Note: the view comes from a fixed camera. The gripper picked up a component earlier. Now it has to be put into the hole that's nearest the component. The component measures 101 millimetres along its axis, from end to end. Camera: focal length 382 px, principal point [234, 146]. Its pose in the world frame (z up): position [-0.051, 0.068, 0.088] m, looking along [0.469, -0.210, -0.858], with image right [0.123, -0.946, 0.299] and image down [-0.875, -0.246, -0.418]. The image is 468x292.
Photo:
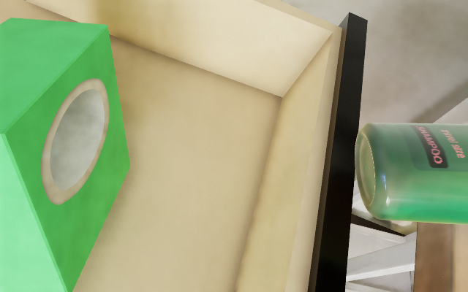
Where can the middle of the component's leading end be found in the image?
[363, 167]
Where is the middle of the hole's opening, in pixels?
[81, 136]
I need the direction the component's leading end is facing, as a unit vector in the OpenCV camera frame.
[-1.00, -0.03, 0.08]
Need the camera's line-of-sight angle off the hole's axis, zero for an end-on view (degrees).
65.8
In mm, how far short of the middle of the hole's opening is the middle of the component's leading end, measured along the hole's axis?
102.0 mm
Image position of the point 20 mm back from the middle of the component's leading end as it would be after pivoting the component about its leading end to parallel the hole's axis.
[420, 172]
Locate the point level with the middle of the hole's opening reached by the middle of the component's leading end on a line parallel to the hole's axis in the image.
[82, 143]
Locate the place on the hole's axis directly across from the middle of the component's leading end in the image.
[365, 161]
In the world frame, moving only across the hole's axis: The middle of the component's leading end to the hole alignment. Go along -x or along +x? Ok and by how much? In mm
1.4 mm +x
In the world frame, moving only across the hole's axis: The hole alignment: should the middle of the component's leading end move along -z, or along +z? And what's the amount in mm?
2.5 mm +z
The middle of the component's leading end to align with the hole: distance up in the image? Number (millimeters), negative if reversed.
2.5
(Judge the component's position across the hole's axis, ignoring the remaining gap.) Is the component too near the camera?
No
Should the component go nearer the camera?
Yes
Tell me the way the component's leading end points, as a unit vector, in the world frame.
[-0.06, 0.93, -0.36]
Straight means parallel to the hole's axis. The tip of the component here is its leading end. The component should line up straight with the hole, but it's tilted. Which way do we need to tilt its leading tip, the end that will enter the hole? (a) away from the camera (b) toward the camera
b
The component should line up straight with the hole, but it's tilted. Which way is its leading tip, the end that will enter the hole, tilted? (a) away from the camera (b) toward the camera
a
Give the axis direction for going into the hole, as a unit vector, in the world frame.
[-0.03, 0.95, -0.30]
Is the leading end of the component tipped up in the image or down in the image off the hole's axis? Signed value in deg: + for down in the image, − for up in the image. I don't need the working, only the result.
3.1
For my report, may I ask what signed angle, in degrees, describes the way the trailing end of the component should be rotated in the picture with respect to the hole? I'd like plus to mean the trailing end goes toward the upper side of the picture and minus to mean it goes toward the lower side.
-3.1°
